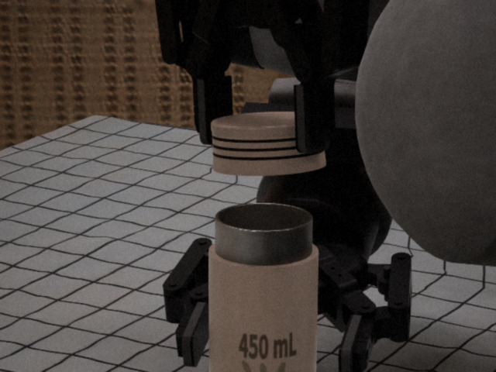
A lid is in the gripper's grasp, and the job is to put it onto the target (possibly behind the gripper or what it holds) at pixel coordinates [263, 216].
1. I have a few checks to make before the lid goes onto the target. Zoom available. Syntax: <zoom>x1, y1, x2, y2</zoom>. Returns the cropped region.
<zoom>180, 40, 380, 240</zoom>
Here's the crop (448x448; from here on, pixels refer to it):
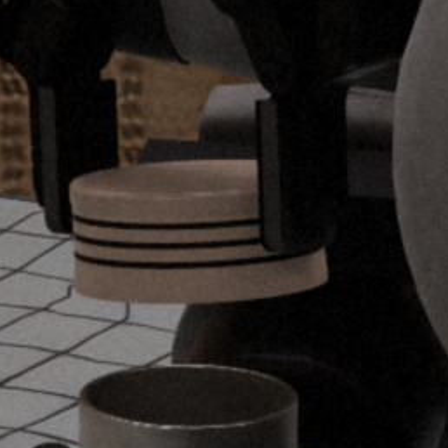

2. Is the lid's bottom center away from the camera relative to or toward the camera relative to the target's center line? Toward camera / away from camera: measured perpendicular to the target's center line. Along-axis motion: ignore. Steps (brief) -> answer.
Bottom at (200, 283), target at (188, 394)
Gap along the axis ≈ 30.3 mm
Pushed straight on, it lands at (199, 400)
Its miss has a component of 5.7 px toward the camera
Scale that way ≈ 1.17 px/mm
Offset = 5.7 / 1.17 = 4.9 mm
Answer: Toward

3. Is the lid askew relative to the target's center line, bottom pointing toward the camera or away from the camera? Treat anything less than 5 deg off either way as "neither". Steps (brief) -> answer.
Bottom at (200, 283)
20 mm back along its center line: (197, 203)
If it were straight, that would be at (201, 205)
The difference has a component of 2.4 px away from the camera
At about 1.02 px/mm, that's 2.4 / 1.02 = 2.4 mm
Its top leans asin(2.4 / 20) = 7° that way, so its bottom points toward the camera
Answer: Toward

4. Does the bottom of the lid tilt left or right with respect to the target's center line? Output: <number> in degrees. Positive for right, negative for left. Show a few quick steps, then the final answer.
Bottom at (200, 283)
20 mm back along its center line: (197, 203)
If it were straight, that would be at (201, 205)
The difference has a component of 3.9 px left
At about 4.04 px/mm, that's 3.9 / 4.04 = 1.0 mm
Its top leans asin(1.0 / 20) = 3° that way, so its bottom points right
Answer: 3
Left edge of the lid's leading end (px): (73, 288)
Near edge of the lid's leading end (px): (200, 303)
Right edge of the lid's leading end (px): (327, 278)
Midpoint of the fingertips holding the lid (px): (188, 232)
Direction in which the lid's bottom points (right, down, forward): [0.04, 0.99, 0.16]
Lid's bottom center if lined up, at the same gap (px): (189, 278)
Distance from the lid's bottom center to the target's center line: 5.7 mm
